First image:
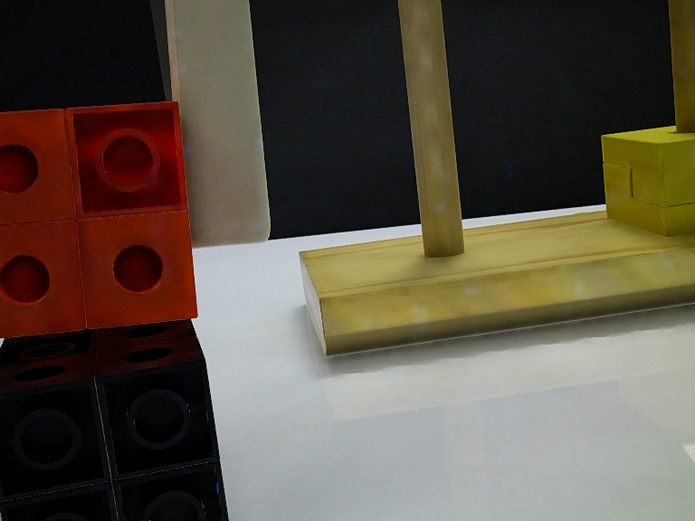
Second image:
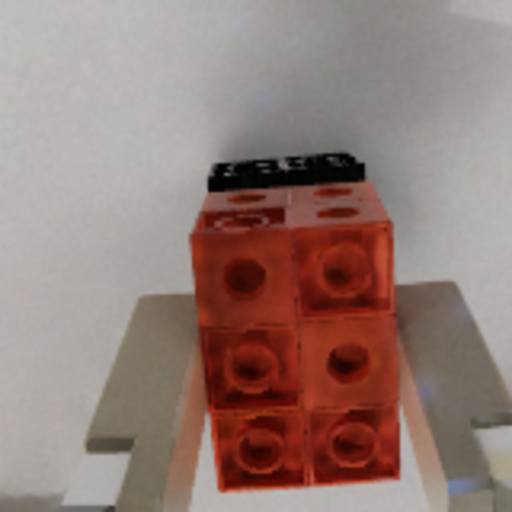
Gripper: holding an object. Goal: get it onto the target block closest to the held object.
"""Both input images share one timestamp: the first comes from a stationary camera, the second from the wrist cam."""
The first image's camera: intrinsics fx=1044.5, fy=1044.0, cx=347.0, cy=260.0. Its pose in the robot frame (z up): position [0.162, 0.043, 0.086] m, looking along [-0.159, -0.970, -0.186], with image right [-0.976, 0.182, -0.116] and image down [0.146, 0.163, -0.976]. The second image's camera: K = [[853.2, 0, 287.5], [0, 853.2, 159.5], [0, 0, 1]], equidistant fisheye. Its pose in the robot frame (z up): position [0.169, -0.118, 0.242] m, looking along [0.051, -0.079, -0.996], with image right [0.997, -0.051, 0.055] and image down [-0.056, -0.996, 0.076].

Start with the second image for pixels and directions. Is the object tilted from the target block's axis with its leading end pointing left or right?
right
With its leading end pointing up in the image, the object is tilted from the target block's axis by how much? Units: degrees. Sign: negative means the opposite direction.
+6
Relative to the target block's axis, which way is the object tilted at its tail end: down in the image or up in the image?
down
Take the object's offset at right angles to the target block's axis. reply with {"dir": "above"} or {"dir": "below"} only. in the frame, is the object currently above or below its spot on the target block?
{"dir": "below"}
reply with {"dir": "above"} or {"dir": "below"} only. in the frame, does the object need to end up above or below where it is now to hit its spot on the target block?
{"dir": "above"}
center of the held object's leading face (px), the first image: x=93, y=311
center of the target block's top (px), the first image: x=96, y=339
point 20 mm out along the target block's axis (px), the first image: x=79, y=240
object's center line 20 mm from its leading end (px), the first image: x=83, y=211
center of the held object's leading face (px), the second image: x=297, y=302
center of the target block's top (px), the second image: x=296, y=284
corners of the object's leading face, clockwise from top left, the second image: x=206, y=192, x=372, y=180, x=382, y=402, x=228, y=413
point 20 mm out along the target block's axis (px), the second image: x=302, y=304
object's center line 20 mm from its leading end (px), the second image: x=299, y=333
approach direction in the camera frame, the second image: [-0.06, -0.08, 1.00]
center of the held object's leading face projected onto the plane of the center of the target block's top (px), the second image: x=296, y=297
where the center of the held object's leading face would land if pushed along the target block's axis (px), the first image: x=98, y=335
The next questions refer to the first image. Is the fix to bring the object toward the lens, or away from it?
Toward the lens, 3 mm.
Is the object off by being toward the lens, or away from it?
Away from the lens, 3 mm.
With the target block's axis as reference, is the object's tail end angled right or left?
right
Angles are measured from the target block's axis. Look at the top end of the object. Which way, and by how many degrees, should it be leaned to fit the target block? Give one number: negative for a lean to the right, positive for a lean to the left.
+4°
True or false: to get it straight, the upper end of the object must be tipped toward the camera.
True
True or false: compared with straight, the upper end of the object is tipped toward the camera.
False
